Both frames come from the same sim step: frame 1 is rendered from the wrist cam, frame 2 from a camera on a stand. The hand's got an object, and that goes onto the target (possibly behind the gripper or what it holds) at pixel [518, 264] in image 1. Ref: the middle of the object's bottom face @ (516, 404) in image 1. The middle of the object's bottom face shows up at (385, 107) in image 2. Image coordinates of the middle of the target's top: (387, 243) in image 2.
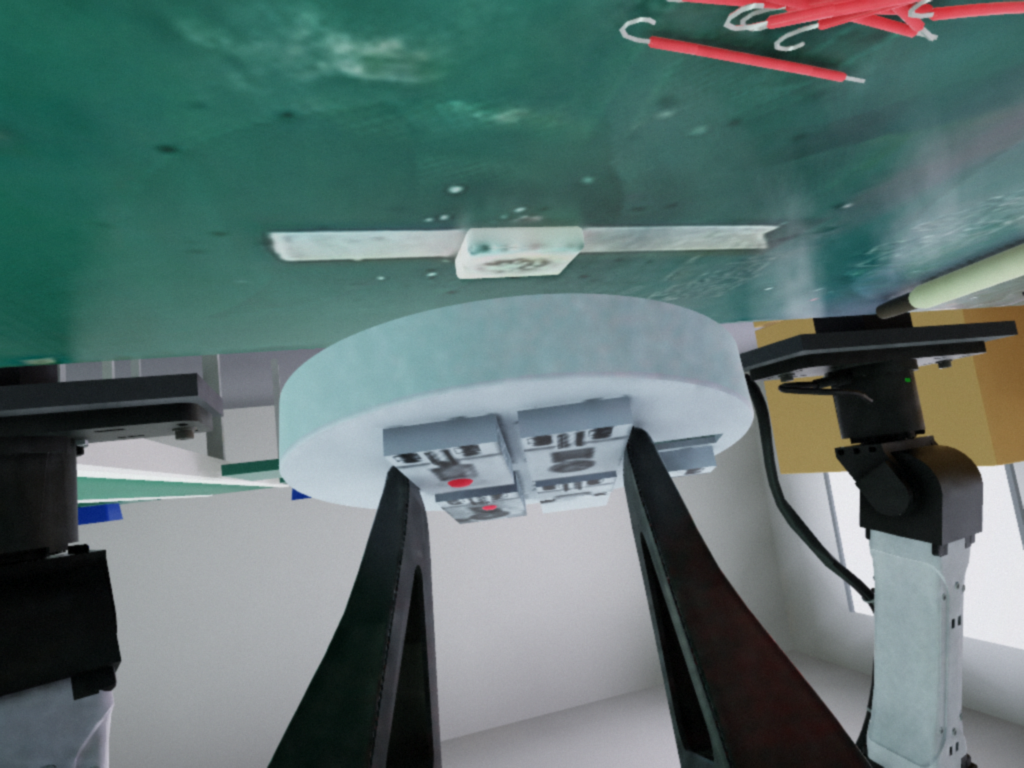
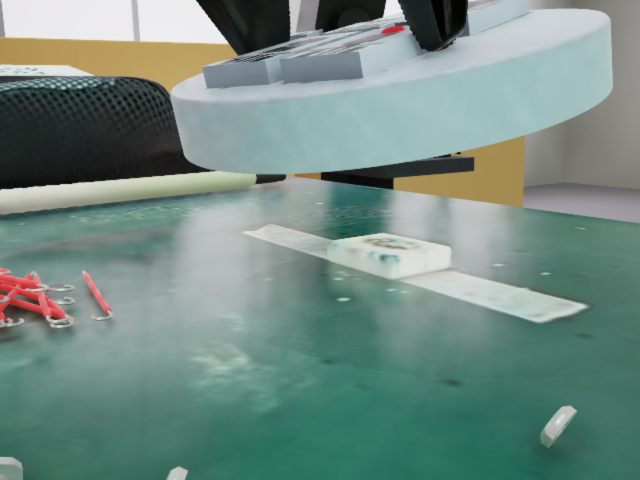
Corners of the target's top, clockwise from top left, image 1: (470, 250), (588, 247), (559, 276), (454, 280)
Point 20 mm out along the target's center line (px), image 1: (528, 338)
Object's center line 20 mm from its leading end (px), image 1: (526, 485)
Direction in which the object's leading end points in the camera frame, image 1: [-0.11, -0.93, 0.36]
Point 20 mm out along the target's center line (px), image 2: (387, 172)
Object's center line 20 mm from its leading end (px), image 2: (374, 27)
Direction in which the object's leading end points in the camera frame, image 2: [0.17, 0.92, 0.36]
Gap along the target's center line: 37.5 mm
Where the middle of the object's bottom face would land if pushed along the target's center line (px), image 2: (386, 249)
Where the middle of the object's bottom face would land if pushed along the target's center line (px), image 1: (498, 257)
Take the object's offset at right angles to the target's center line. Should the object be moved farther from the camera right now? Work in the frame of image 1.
Yes
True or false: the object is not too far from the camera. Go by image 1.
True
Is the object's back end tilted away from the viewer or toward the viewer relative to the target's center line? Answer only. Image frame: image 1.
Toward
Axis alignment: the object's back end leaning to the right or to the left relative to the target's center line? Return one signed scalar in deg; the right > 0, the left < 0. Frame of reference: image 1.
0
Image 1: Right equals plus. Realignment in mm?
5.0 mm
